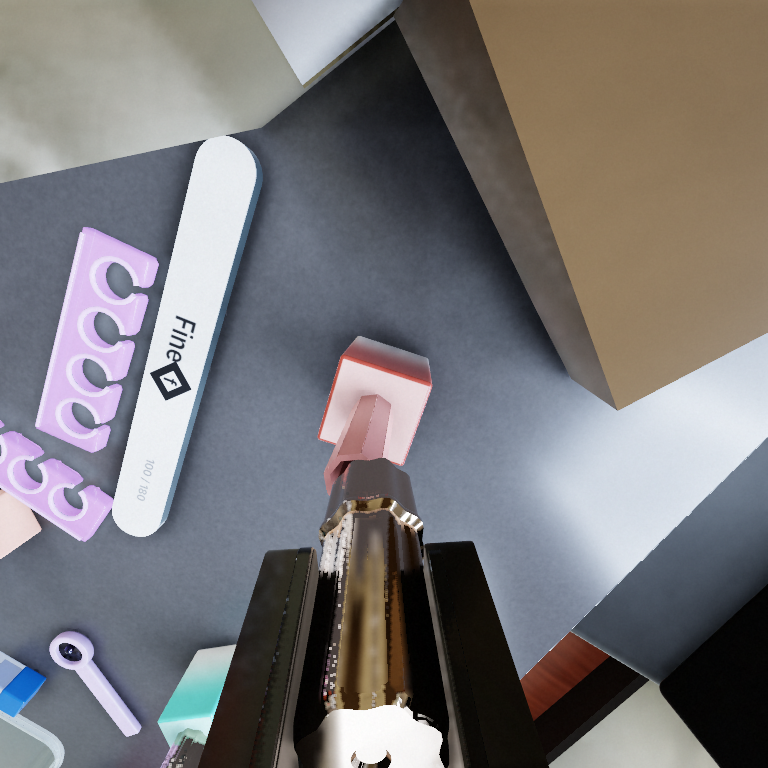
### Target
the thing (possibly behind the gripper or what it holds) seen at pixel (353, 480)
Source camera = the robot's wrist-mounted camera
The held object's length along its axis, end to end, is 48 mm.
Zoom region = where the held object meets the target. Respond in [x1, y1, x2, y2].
[230, 370, 570, 710]
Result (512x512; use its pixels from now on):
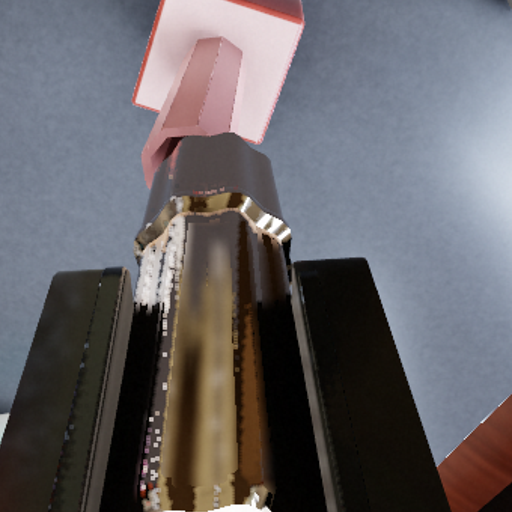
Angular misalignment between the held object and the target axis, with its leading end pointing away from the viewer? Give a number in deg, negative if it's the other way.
-0.3
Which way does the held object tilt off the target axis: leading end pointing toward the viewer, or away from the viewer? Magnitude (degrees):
toward, 0.3 degrees
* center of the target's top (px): (186, 166)
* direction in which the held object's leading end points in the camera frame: [-0.02, -0.29, 0.96]
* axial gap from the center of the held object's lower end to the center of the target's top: 4.5 mm
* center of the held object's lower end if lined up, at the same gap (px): (181, 182)
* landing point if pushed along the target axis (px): (217, 169)
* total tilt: 5.5 degrees
